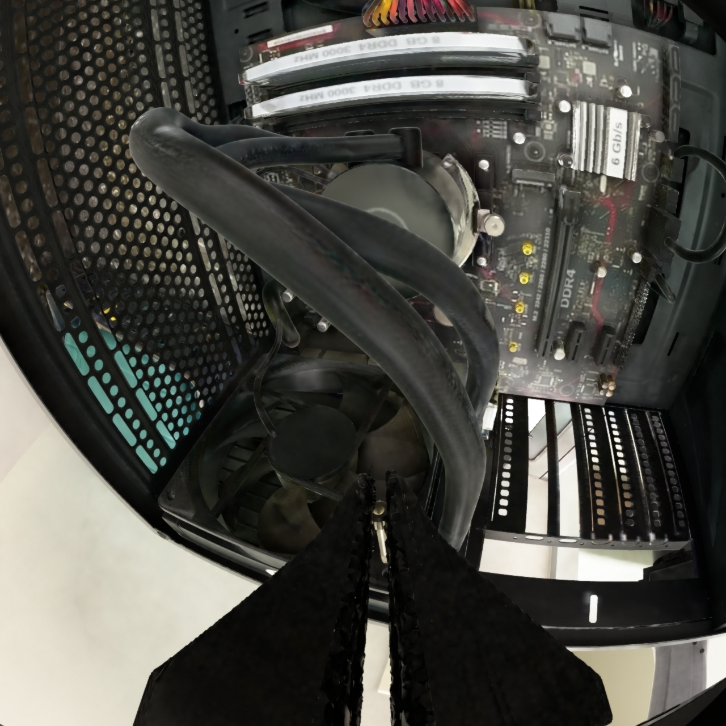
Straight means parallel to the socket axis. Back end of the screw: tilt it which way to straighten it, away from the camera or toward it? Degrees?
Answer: Toward the camera, 4°
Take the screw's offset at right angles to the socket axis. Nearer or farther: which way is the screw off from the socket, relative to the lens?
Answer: Farther
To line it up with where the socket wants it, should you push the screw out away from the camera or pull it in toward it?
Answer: Pull in
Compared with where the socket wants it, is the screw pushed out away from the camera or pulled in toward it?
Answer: Pushed out
